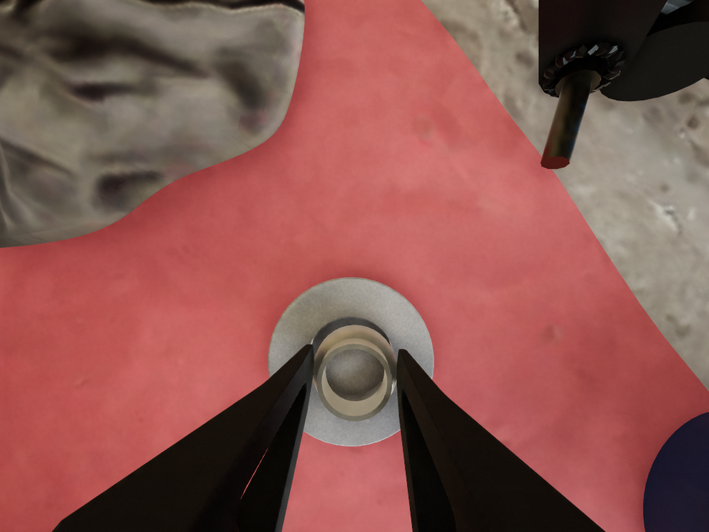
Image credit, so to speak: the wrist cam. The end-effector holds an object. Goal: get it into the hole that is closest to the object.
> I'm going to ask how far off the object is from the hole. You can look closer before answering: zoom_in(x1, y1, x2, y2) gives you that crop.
zoom_in(230, 260, 400, 430)
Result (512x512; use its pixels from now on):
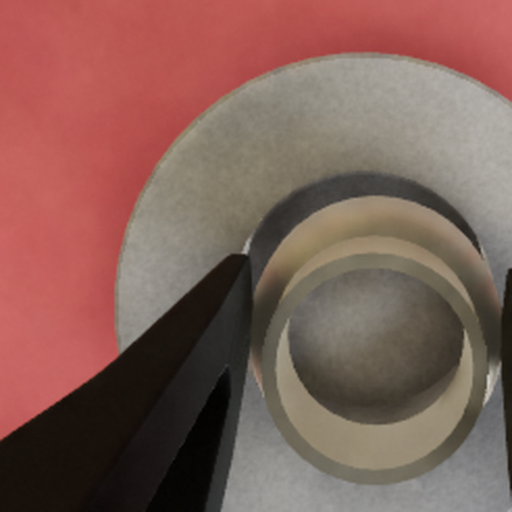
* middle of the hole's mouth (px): (363, 303)
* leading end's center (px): (376, 318)
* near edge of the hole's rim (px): (368, 170)
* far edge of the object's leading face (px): (371, 443)
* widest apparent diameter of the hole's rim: 269 px
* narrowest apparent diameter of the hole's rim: 262 px
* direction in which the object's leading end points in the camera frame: [0.02, 0.05, 1.00]
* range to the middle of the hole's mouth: 12.8 cm
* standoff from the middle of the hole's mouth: 4.7 mm
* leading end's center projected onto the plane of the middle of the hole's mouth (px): (376, 308)
